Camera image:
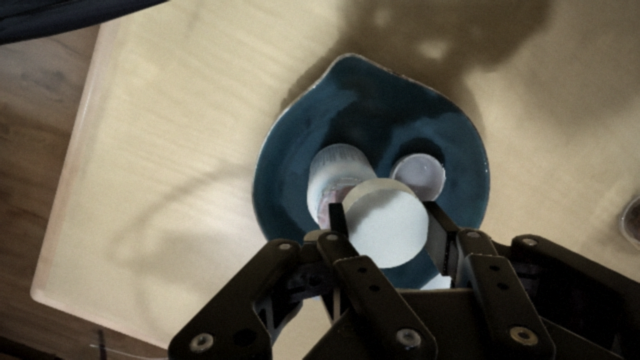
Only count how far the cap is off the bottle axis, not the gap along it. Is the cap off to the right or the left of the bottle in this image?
The right
